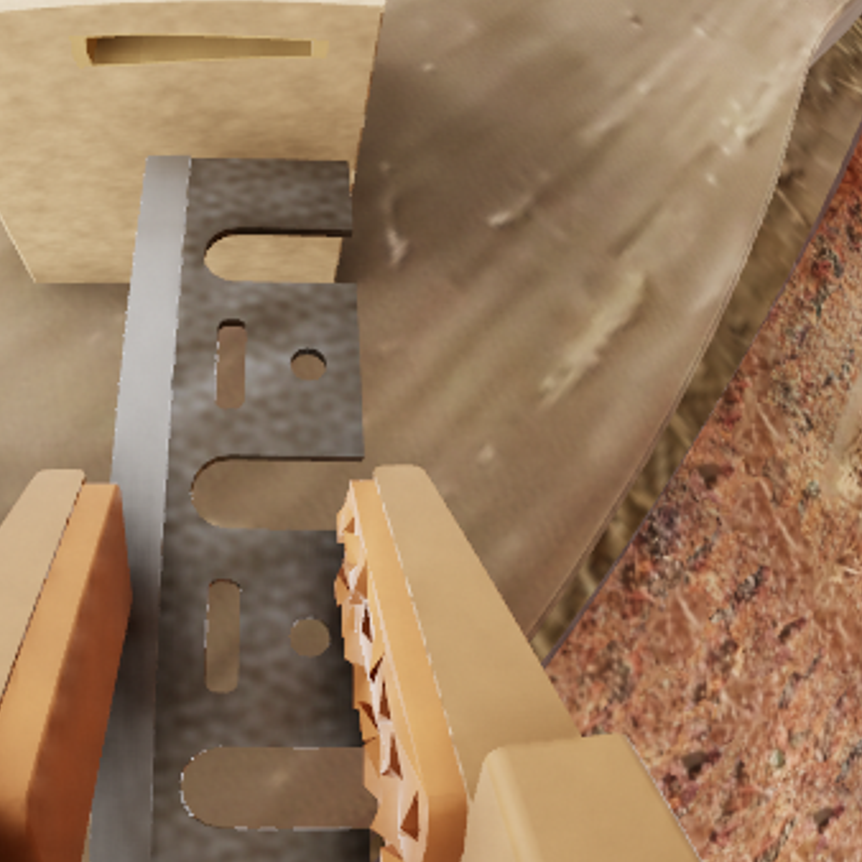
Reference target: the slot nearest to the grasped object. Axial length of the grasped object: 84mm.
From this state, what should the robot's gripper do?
Tilt the grasped object's tail end 6° farther from the camera, pivoting on its leading end. Shift the grasped object 7 mm left and 9 mm closer to the camera. Then guide it straight in.

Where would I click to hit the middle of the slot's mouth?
x=197, y=48

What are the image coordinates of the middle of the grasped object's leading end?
x=246, y=162

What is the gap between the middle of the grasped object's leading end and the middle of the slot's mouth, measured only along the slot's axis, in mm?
10

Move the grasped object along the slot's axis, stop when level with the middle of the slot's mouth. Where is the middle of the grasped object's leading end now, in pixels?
x=249, y=101

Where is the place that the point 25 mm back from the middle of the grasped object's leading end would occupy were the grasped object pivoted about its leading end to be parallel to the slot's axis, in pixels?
x=239, y=349

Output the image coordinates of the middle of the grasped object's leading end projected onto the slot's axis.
x=191, y=110
